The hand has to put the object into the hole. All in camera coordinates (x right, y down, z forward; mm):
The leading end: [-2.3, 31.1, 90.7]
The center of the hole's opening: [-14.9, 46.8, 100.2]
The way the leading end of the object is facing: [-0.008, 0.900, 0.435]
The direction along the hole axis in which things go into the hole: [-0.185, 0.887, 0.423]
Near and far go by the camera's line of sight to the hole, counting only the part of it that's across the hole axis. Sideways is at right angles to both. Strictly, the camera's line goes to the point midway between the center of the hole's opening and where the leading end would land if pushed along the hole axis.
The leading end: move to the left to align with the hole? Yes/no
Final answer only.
Yes
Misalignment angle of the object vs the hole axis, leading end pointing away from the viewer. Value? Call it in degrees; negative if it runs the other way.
1
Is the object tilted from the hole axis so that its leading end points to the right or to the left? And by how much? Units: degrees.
Right, 10°
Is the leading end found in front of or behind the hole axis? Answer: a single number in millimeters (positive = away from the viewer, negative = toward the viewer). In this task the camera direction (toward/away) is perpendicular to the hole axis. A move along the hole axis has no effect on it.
-1.1
